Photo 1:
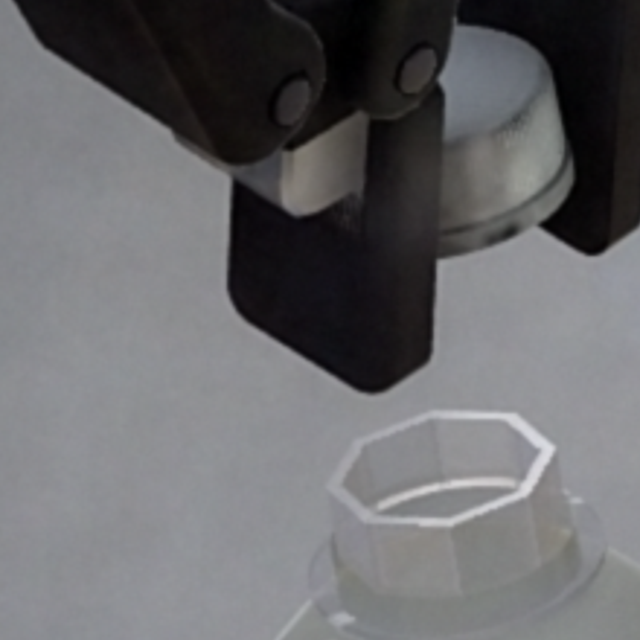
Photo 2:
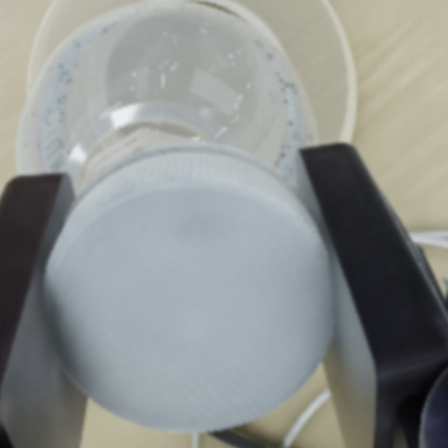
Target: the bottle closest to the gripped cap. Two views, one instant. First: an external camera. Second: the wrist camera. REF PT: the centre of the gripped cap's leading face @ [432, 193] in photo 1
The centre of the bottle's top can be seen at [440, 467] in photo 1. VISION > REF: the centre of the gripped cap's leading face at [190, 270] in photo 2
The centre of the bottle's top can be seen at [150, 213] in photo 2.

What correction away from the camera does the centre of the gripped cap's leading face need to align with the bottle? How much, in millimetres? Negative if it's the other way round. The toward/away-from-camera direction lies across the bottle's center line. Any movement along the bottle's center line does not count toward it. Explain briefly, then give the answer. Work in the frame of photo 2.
Photo 2: leading end at [190, 270], bottle at [150, 213]
Photo 1: leading end at [432, 193], bottle at [440, 467]
Let g be the gap along the axis, d the offset away from photo 2's camera, and s the offset to the right in photo 2
s ≈ 5.9 mm
In photo 2 it looks 5.0 mm out along the axis: 0.3 g + 0.95 d - 0.09 s = 5.0
In photo 1 it looks 27.1 mm out along the axis: 0.86 g - 0.45 d + 0.22 s = 27.1
Solving: g = 28.4 mm, d = -3.1 mm
So: 3.1

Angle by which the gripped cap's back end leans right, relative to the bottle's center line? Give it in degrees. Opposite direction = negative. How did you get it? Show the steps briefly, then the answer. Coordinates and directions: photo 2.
Leading end at [190, 270]
10 mm back along its center line: [189, 308]
If it were straight, that would be at [188, 308]
The difference has a component of 0.7 px right
At about 10.86 px/mm, that's 0.7 / 10.86 = 0.1 mm
Its back end leans asin(0.1 / 10) = 1° that way, so its leading end points left
So: 1

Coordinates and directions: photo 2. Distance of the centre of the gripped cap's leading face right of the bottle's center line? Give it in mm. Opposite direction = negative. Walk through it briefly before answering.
Leading end at [190, 270], bottle at [150, 213]
Gap along the axis ≈ 28.2 mm
Pushed straight on, it lands at [193, 199]
Its miss has a component of 40.2 px right
Scale that way ≈ 6.84 px/mm
Offset = 40.2 / 6.84 = 5.9 mm
So: 5.9
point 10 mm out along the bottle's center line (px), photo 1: [425, 382]
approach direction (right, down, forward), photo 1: [0.12, 0.85, 0.52]
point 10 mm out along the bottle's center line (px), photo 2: [145, 234]
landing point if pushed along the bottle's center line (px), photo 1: [474, 434]

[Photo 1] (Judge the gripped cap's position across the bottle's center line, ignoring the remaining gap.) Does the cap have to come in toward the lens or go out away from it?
in

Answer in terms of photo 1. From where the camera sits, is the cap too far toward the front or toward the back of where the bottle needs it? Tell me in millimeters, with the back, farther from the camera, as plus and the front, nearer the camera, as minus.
+5.3 mm
